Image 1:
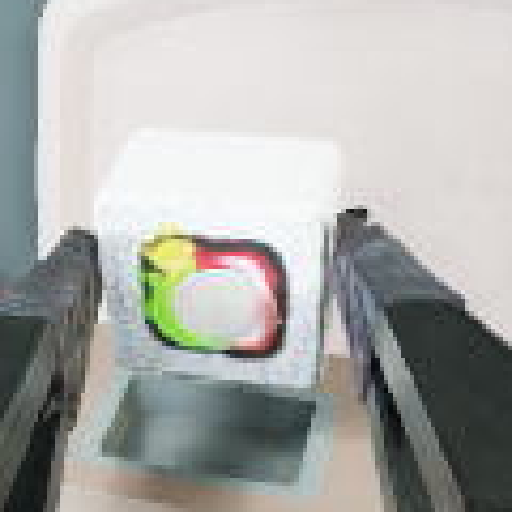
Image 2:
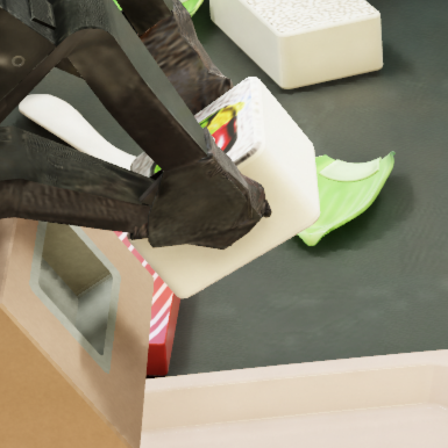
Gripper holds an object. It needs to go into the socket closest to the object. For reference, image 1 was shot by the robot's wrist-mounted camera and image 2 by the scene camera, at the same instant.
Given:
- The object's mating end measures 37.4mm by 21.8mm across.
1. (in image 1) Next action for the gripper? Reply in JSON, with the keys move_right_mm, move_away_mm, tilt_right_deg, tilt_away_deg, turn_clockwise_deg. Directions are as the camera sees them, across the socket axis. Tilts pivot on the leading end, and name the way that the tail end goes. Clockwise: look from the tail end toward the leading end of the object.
{"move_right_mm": -3.5, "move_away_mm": 1.5, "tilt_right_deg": 0, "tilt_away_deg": -1, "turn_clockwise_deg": 2}
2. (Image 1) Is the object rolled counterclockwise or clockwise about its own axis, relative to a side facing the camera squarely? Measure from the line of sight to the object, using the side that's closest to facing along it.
clockwise
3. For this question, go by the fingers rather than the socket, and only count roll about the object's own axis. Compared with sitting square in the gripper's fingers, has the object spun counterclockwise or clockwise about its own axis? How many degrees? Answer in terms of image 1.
11° clockwise
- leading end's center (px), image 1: (226, 345)
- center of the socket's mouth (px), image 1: (209, 427)
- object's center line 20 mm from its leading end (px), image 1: (225, 256)
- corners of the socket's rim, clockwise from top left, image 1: (133, 372), (317, 400), (295, 488), (96, 453)
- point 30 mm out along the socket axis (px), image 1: (205, 312)
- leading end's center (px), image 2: (153, 232)
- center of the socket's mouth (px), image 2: (76, 279)
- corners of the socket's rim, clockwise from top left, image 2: (50, 203), (113, 275), (103, 359), (36, 284)
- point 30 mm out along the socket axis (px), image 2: (178, 210)
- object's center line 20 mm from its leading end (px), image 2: (224, 186)
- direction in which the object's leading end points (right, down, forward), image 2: [-0.79, 0.52, 0.31]
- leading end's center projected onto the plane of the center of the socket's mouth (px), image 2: (73, 285)
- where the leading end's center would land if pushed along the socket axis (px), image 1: (227, 432)
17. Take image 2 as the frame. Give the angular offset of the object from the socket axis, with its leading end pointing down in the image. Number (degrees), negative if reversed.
-1
